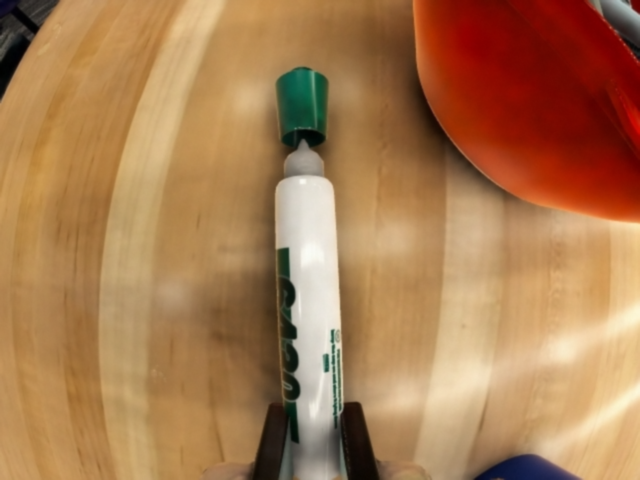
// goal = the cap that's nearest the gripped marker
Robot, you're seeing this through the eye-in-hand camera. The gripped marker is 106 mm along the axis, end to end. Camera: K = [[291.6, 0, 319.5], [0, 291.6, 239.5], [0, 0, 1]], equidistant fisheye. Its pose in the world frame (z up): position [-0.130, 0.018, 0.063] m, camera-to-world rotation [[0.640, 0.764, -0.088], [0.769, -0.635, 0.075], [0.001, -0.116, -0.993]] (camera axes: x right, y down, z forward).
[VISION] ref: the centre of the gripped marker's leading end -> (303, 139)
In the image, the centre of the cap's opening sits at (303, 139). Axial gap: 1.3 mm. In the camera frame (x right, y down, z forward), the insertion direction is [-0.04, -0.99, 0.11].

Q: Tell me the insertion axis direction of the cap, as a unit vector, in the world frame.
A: [-0.80, 0.61, 0.00]
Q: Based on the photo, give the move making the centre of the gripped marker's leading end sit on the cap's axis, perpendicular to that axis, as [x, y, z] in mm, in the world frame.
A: [0.0, 0.0, -2.3]
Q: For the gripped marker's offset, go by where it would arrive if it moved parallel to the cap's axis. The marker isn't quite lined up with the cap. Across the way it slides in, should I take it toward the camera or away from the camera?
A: away
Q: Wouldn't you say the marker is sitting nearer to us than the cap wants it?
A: Yes
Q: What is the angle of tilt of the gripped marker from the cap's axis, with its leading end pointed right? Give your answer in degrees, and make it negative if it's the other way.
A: 0
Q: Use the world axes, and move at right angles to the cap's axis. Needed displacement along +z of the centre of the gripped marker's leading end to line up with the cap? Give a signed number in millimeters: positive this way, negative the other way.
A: -2.3
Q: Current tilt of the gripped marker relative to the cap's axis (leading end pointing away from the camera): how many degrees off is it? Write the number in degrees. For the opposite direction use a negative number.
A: +1
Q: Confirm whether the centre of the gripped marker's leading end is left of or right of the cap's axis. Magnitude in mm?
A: Left, 0.1 mm
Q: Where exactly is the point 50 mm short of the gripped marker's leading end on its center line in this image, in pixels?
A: (308, 303)
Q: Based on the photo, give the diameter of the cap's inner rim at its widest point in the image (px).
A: 43 px
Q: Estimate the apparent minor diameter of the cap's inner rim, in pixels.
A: 19 px
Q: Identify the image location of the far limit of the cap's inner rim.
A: (303, 148)
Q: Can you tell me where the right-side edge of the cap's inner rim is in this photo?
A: (325, 138)
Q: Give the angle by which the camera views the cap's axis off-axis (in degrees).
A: 64 deg
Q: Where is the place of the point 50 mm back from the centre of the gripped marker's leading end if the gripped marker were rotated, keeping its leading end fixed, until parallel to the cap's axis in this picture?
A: (309, 303)
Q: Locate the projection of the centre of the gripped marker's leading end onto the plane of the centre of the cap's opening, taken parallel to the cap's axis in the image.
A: (303, 136)
